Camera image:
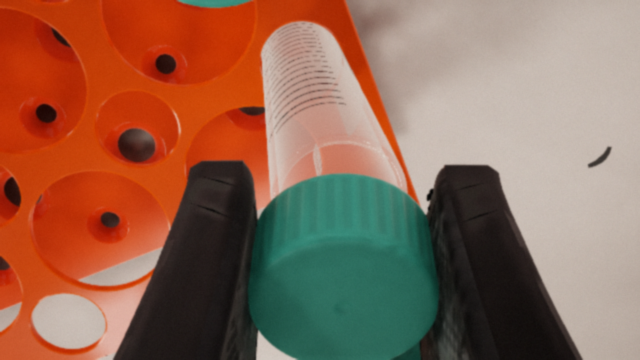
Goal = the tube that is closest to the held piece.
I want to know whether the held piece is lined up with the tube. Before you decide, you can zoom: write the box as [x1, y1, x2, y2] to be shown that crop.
[170, 30, 490, 350]
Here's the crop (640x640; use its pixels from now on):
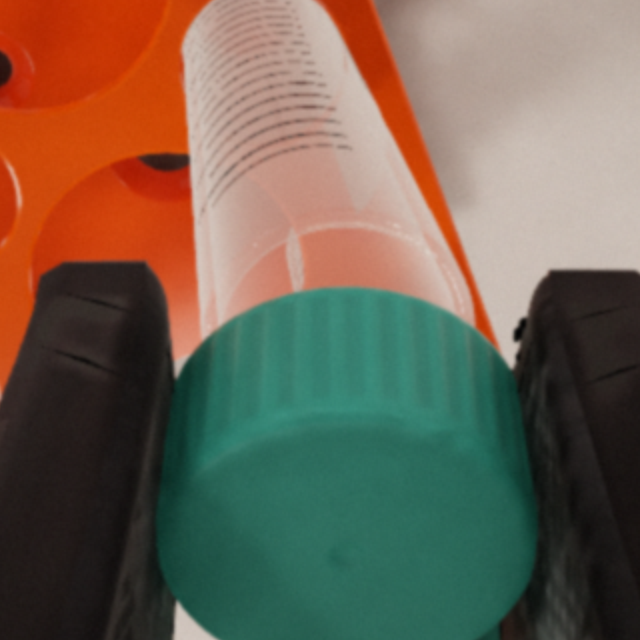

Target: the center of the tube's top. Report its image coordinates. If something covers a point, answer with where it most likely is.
(339, 338)

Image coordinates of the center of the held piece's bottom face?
(344, 427)

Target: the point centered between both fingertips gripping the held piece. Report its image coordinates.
(343, 342)

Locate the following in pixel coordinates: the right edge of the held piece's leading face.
(522, 400)

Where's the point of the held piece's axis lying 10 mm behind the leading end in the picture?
(347, 550)

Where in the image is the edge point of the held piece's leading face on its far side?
(380, 549)

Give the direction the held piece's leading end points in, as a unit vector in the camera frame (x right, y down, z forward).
[0.01, -0.59, 0.81]

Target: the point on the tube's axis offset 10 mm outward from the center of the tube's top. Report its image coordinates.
(361, 419)

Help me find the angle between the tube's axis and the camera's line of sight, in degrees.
27.0 degrees

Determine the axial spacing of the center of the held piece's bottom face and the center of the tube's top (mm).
2.5 mm

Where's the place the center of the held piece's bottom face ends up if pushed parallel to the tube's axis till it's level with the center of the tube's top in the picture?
(339, 408)

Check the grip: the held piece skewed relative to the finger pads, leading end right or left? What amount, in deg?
right, 0.1 degrees

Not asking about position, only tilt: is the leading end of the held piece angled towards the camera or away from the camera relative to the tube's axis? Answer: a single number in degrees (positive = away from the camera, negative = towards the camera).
-10.2

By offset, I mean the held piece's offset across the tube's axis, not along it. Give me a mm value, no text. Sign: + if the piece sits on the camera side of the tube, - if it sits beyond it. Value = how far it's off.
-4.7
